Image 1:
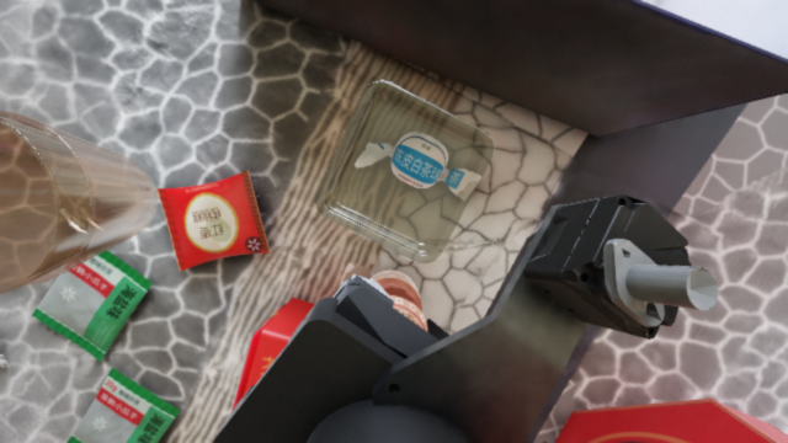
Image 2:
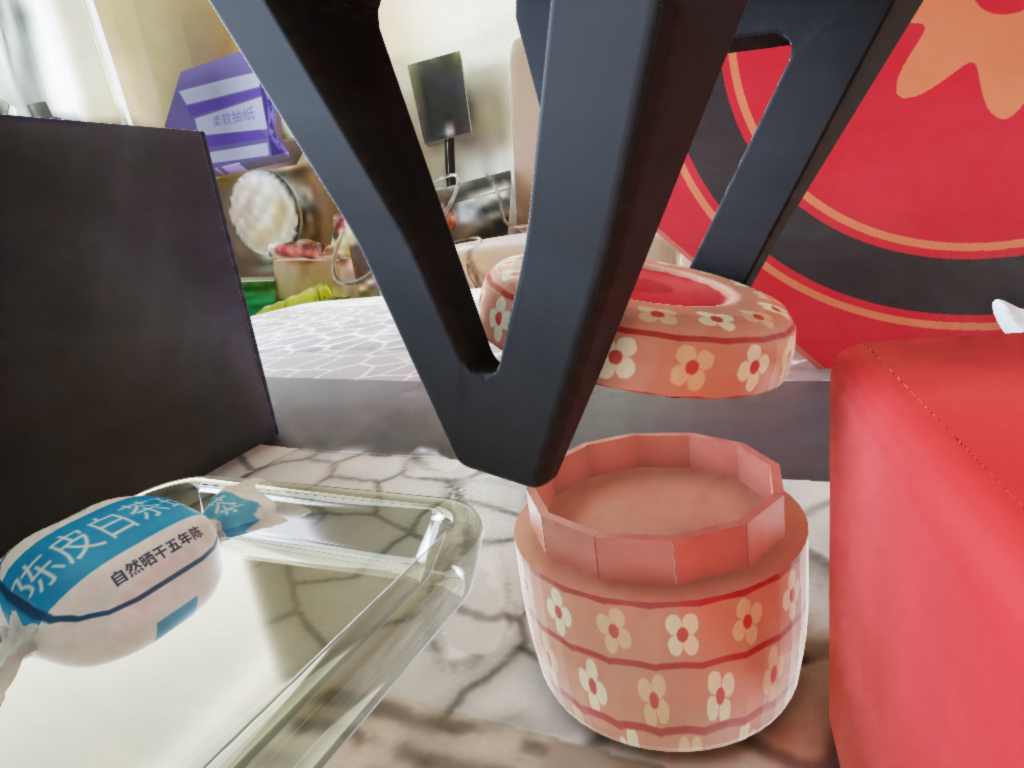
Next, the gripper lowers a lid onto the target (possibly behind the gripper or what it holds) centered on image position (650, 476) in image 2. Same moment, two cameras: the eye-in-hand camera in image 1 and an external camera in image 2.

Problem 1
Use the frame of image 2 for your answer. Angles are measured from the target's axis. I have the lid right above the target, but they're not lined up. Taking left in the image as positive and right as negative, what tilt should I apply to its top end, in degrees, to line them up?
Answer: 15°
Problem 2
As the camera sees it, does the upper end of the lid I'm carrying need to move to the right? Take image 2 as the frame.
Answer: No
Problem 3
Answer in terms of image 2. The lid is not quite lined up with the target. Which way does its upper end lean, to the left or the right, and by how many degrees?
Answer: To the right, 15°
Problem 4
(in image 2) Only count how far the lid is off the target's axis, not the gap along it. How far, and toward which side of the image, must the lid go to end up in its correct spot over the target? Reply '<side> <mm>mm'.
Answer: right 2mm
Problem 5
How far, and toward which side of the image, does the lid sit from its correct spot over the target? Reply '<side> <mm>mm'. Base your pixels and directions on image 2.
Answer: left 2mm
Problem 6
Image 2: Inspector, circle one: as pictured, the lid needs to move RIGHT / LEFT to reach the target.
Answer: Right
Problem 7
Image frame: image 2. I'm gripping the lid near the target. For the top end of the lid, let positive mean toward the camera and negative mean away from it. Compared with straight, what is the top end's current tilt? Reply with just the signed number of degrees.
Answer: 4
